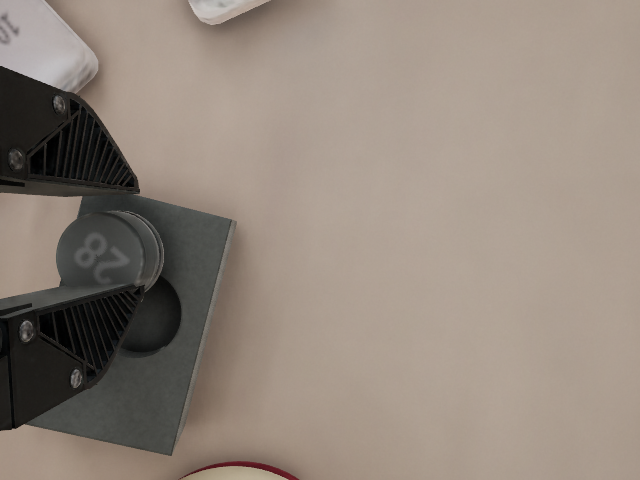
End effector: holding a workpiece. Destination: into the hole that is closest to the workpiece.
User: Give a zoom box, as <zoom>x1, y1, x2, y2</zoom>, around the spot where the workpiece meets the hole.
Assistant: <zoom>10, 110, 350, 450</zoom>
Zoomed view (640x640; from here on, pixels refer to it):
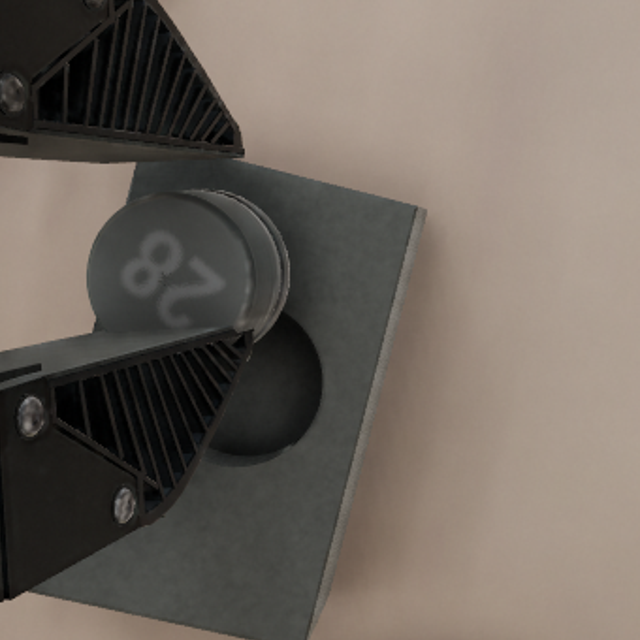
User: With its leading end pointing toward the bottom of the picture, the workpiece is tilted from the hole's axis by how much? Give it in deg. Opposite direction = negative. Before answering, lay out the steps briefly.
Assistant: Leading end at (209, 273)
10 mm back along its center line: (185, 276)
If it were straight, that would be at (194, 274)
The difference has a component of 1.5 px toward the bottom of the picture
At about 5.73 px/mm, that's 1.5 / 5.73 = 0.3 mm
Its tail end leans asin(0.3 / 10) = 2° that way, so its leading end points toward the top of the picture
So: -2
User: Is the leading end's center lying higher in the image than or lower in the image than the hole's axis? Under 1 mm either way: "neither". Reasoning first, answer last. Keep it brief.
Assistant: Leading end at (209, 273), hole at (236, 382)
Gap along the axis ≈ 8.5 mm
Pushed straight in, it lands at (220, 271)
Its miss has a component of 111.4 px toward the top of the picture
Scale that way ≈ 5.22 px/mm
Offset = 111.4 / 5.22 = 21.3 mm
So: higher
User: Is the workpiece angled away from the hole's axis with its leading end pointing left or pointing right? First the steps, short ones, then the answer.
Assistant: Leading end at (209, 273)
10 mm back along its center line: (185, 276)
If it were straight, that would be at (194, 274)
The difference has a component of 9.0 px left
At about 5.89 px/mm, that's 9.0 / 5.89 = 1.5 mm
Its tail end leans asin(1.5 / 10) = 9° that way, so its leading end points right
So: right
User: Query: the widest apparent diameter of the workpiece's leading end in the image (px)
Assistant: 167 px
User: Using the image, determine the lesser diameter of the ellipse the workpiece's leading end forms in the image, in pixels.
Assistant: 161 px
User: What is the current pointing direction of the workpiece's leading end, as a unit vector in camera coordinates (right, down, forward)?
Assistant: [0.07, -0.03, 1.00]
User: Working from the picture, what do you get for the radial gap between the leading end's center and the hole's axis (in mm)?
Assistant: 21.6 mm
